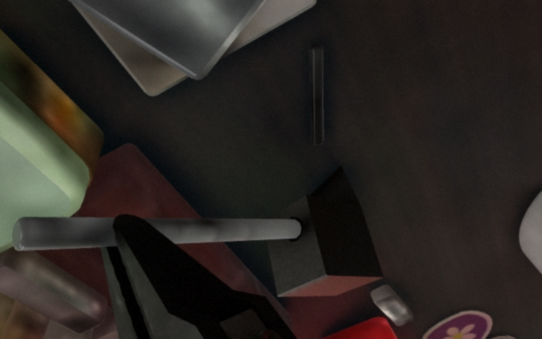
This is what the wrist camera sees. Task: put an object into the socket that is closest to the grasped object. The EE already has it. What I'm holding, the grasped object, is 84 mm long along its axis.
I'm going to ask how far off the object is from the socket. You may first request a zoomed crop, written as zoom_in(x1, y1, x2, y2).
zoom_in(190, 140, 330, 280)
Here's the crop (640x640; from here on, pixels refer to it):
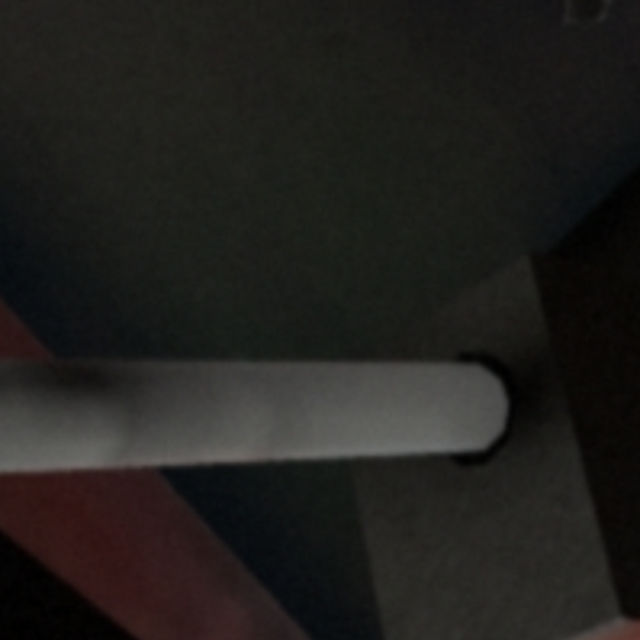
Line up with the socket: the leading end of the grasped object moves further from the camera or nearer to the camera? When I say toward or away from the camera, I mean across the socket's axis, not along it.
Further
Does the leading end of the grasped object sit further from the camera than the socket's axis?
No
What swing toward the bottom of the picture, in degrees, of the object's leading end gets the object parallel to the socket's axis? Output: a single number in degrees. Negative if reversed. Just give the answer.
+5
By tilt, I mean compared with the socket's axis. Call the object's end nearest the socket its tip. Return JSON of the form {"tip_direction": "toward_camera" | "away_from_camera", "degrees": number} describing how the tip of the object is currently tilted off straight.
{"tip_direction": "away_from_camera", "degrees": 6}
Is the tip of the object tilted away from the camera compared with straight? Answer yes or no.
yes
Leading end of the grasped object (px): (478, 407)
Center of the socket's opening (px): (473, 407)
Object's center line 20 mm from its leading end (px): (291, 410)
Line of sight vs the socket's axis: 45 deg
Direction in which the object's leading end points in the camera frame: [0.67, 0.10, 0.74]
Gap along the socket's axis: 2.0 mm
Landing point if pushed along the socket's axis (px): (496, 409)
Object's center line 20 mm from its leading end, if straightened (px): (272, 379)
